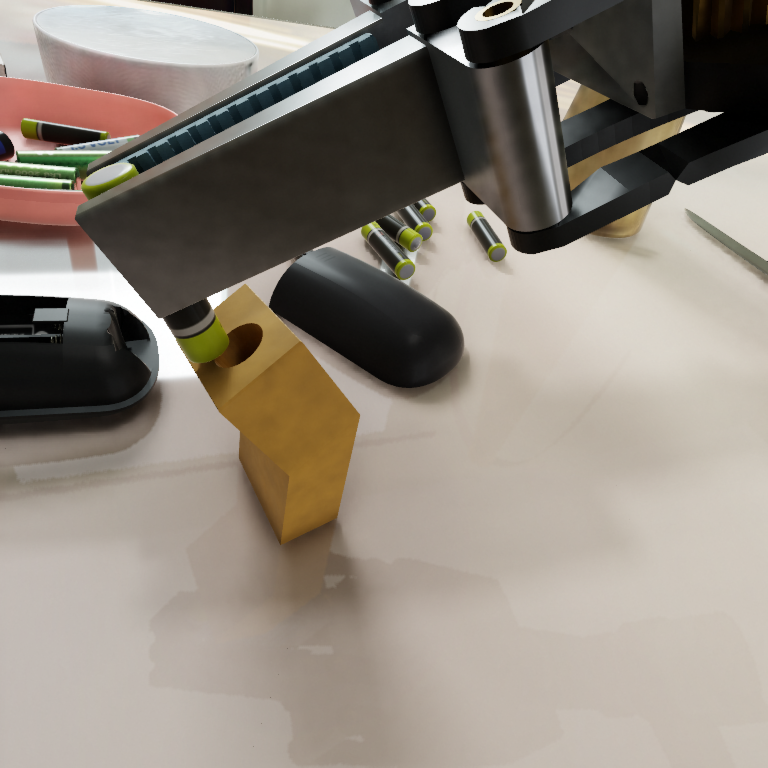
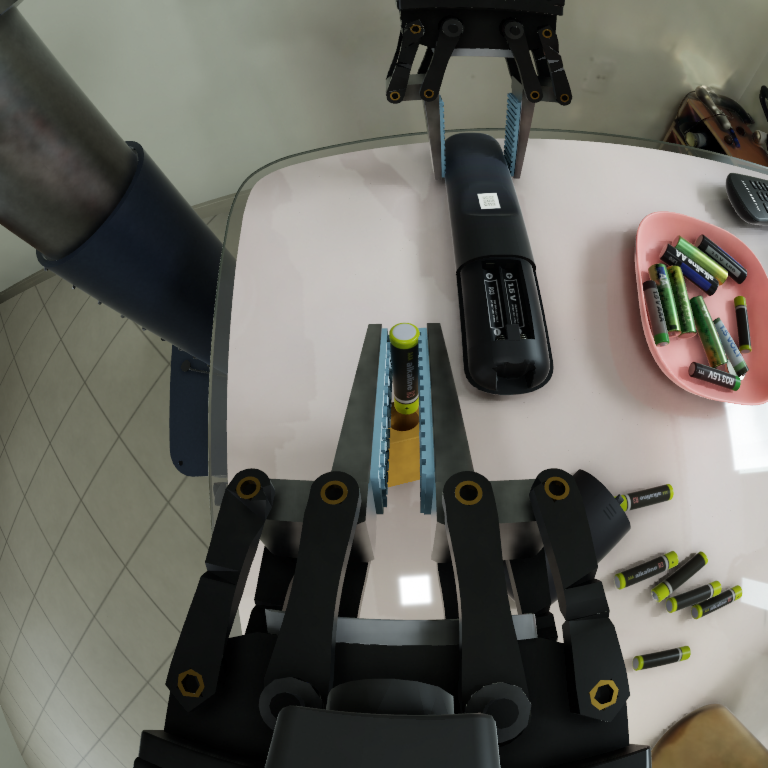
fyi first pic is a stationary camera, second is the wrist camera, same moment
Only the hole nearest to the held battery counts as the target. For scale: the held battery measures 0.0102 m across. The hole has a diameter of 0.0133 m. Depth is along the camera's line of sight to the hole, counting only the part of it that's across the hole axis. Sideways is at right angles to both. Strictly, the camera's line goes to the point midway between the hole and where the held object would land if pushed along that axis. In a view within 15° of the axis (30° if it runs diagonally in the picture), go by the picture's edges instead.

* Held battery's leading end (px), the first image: (211, 352)
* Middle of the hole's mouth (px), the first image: (238, 344)
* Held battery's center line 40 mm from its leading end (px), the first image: (119, 195)
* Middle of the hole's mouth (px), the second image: (403, 419)
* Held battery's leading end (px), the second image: (406, 406)
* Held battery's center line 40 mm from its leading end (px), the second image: (404, 340)
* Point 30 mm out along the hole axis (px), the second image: (399, 361)
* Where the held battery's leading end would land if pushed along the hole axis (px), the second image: (406, 408)
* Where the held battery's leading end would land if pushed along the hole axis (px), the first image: (213, 355)
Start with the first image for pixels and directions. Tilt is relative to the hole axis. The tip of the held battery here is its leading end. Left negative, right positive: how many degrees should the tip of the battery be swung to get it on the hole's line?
12°
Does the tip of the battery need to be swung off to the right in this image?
Yes.
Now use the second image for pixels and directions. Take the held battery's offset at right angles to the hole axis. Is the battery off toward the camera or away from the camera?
away from the camera
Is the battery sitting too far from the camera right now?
Yes
